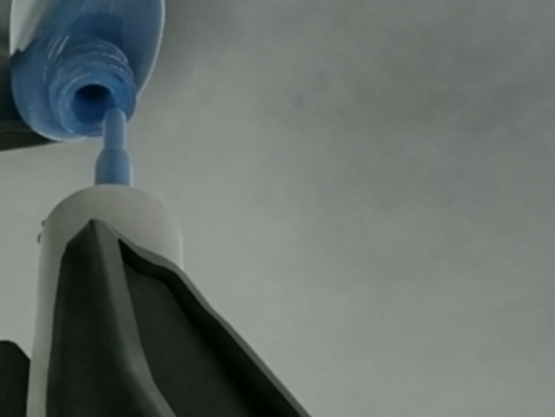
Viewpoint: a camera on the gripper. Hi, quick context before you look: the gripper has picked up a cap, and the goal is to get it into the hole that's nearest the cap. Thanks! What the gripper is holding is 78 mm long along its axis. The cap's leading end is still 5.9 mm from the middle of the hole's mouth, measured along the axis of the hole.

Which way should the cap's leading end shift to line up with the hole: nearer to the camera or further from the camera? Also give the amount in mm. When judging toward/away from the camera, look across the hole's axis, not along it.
further, 1.3 mm
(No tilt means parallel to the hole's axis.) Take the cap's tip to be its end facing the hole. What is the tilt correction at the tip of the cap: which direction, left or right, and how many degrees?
Left, 4°
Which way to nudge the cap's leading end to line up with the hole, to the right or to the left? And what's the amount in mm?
left, 2.9 mm
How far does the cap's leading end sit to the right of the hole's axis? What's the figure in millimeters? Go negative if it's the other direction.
2.9
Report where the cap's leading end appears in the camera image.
[114, 112]
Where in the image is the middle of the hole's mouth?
[93, 104]
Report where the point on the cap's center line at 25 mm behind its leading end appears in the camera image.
[112, 204]
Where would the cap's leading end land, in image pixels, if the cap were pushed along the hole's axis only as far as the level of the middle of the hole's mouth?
[112, 94]
